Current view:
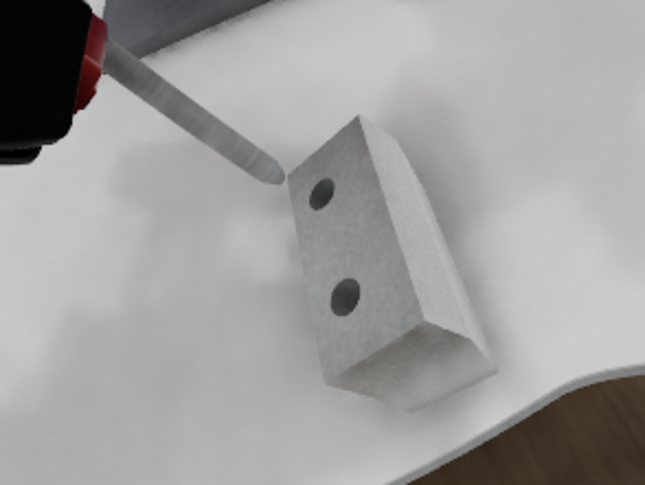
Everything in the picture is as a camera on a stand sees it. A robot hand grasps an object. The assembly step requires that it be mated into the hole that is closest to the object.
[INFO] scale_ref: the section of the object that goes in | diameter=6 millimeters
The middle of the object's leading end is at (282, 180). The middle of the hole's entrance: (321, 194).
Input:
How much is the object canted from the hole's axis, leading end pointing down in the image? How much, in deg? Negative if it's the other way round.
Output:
+3
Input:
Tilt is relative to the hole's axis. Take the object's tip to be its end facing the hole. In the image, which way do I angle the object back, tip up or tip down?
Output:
Tip up
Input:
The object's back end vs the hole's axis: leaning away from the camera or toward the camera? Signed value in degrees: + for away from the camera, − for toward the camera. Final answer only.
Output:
+4
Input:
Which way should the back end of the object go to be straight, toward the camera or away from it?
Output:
Toward the camera, by 4°.
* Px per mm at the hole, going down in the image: 4.3
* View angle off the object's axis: 62 degrees
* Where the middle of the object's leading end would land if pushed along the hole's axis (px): (320, 202)
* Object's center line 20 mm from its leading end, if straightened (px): (210, 137)
